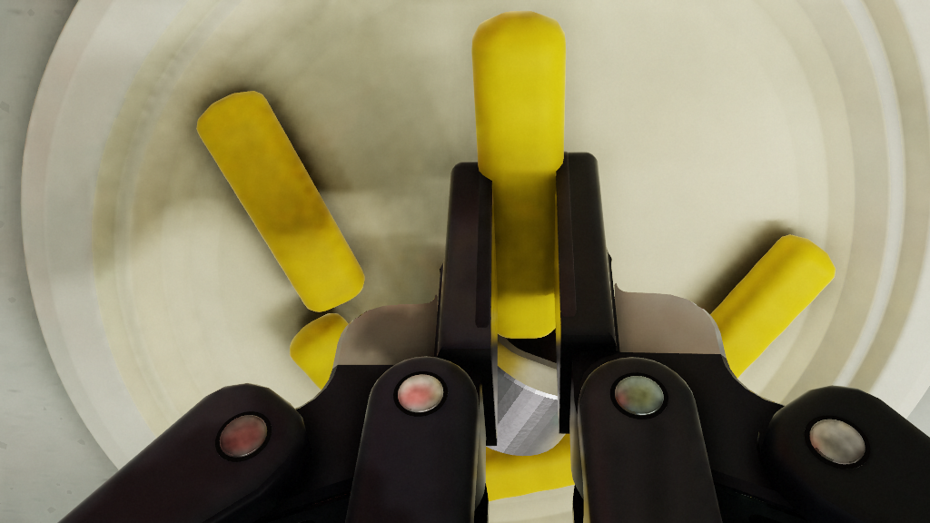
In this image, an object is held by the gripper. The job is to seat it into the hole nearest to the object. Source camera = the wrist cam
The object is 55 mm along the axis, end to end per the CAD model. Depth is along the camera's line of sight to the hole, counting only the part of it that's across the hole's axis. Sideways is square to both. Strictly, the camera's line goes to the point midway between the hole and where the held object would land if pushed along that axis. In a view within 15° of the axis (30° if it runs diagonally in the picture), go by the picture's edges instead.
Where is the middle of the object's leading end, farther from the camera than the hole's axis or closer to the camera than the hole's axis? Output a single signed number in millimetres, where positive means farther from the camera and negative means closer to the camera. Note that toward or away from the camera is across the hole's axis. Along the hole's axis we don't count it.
-4.2

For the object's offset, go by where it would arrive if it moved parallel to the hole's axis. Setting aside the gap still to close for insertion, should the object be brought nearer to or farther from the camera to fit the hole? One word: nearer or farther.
farther

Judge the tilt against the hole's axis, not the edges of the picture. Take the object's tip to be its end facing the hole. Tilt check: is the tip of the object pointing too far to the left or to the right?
right

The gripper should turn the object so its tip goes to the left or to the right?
So the tip goes to the left.

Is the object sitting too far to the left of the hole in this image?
Yes

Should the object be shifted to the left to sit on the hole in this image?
No

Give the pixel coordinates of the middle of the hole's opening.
(538, 331)

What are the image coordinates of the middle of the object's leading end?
(523, 328)

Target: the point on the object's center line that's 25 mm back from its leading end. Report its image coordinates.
(521, 208)

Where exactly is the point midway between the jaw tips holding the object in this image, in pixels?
(521, 208)

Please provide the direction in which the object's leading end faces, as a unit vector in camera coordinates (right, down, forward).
[0.06, 0.80, 0.60]

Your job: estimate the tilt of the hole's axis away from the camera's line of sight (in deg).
54

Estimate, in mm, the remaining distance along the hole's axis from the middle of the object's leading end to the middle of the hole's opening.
1.7 mm

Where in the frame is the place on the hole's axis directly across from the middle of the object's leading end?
(543, 325)

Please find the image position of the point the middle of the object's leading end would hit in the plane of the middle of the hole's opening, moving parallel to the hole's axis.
(519, 335)

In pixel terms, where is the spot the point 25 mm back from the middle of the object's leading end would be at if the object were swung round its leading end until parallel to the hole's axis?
(595, 220)
